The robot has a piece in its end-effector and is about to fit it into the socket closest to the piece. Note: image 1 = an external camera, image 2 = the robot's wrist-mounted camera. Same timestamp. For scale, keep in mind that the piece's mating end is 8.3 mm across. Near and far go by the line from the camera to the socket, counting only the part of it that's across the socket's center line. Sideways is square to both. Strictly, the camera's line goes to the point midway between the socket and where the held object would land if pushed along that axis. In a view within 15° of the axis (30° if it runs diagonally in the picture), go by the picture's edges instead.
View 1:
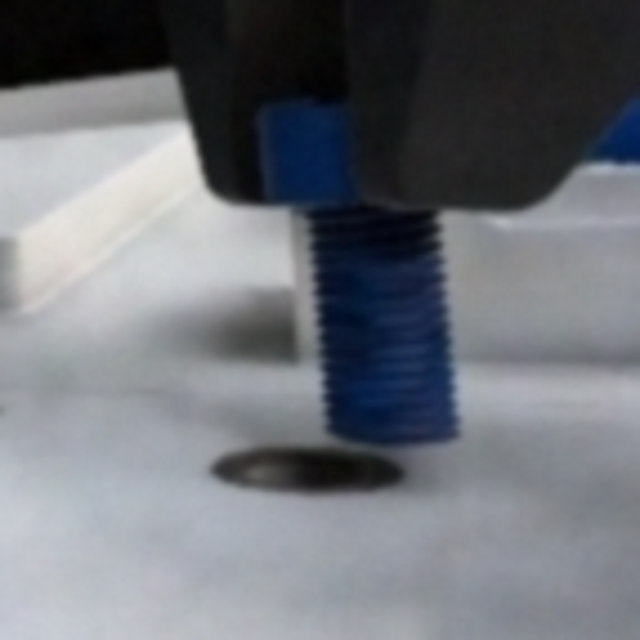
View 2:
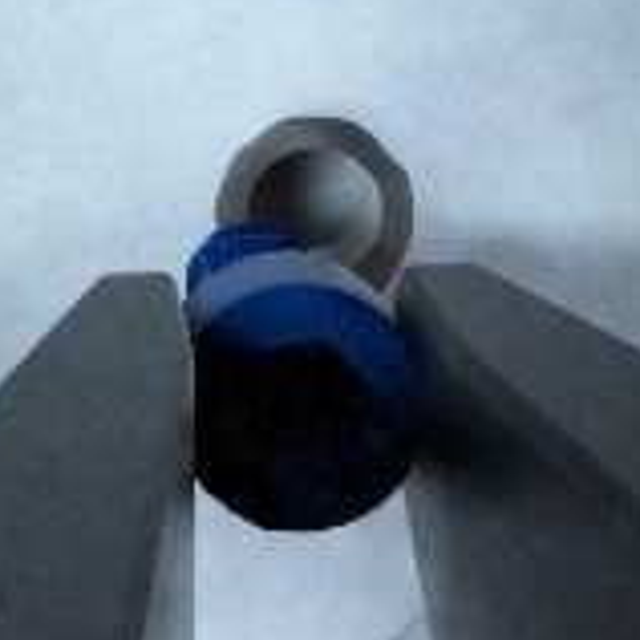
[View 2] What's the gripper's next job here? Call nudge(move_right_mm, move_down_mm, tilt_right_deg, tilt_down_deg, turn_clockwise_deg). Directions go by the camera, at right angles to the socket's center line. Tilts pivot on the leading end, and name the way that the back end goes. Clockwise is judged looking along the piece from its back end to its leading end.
nudge(4.3, -3.7, -3, 0, 0)
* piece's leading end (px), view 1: (391, 434)
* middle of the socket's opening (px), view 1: (304, 469)
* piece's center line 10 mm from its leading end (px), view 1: (380, 316)
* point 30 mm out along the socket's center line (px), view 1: (288, 129)
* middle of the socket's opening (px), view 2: (315, 214)
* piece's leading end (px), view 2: (249, 283)
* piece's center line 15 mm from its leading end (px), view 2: (274, 342)
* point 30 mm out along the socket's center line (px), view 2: (354, 331)
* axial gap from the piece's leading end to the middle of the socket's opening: 3.9 mm
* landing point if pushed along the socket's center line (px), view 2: (247, 269)
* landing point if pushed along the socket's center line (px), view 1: (392, 478)
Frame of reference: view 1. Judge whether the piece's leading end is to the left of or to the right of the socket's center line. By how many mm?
right, 5.5 mm
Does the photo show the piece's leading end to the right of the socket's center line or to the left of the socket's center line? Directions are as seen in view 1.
right
